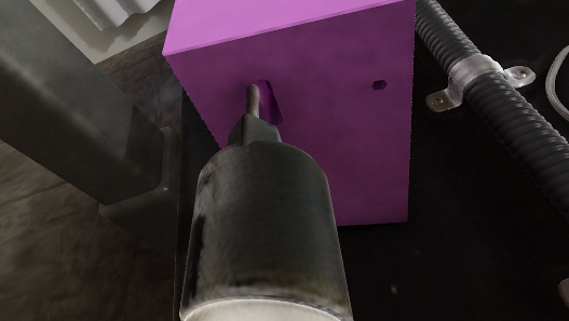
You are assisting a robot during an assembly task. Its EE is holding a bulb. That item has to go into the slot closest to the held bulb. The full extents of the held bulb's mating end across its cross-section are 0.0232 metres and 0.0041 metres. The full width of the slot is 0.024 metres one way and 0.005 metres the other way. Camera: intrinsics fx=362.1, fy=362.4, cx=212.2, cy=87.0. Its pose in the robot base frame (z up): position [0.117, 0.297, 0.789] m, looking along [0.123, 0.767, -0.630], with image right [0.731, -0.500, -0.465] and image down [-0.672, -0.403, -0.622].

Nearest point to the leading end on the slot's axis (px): (269, 108)
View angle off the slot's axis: 50°
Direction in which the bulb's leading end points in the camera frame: [0.08, -0.63, 0.77]
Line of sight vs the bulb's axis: 43°
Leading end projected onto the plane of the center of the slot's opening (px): (260, 104)
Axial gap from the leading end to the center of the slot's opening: 2.0 mm

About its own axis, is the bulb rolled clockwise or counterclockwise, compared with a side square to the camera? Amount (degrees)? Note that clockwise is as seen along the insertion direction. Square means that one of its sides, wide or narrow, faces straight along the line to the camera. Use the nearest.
14° counterclockwise
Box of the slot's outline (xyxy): [254, 79, 283, 125]
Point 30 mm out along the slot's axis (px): (272, 188)
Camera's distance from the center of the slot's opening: 12.1 cm

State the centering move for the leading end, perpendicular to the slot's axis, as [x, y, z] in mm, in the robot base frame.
[2.3, -1.9, -0.7]
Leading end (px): (260, 109)

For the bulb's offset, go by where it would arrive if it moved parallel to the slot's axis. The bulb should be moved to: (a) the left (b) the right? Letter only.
b

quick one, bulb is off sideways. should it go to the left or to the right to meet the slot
to the right

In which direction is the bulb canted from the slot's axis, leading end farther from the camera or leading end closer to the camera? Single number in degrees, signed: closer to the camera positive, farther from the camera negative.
-8

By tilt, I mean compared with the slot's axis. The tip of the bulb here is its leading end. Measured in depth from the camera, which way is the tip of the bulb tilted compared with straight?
Away from the camera
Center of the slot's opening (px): (269, 103)
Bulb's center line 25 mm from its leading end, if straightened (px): (261, 178)

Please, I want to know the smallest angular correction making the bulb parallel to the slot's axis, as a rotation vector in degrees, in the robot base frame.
[6, -5, -4]
